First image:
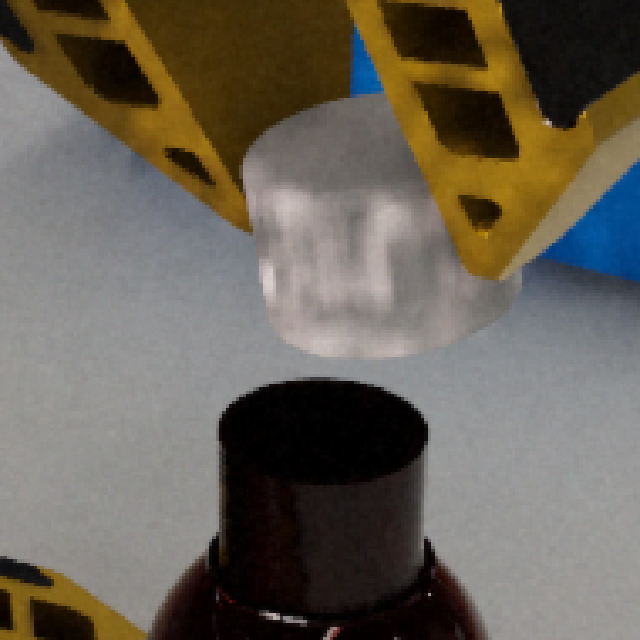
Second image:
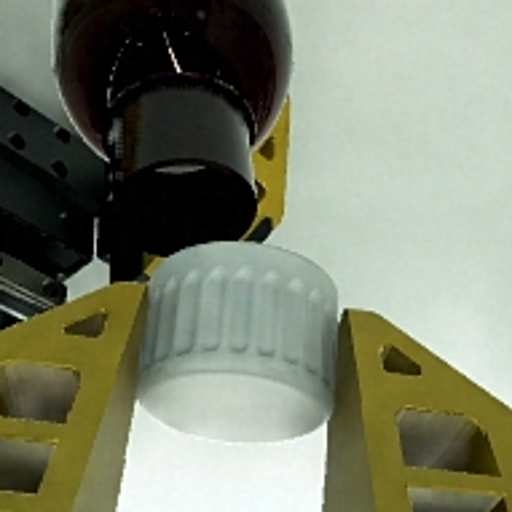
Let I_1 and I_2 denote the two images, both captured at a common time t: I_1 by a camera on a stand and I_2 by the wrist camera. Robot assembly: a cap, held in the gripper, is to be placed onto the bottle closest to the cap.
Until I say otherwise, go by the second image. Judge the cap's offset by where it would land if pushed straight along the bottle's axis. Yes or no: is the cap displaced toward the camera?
Yes

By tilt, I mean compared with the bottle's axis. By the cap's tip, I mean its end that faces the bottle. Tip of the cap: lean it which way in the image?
Left

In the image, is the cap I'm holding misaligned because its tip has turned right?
Yes

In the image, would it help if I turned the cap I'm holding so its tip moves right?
No

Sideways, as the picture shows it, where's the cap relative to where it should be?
Too far right

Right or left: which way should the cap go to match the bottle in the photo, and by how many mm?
Left, 9 mm

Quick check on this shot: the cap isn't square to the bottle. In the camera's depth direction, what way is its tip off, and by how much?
Toward the camera, 4.9°
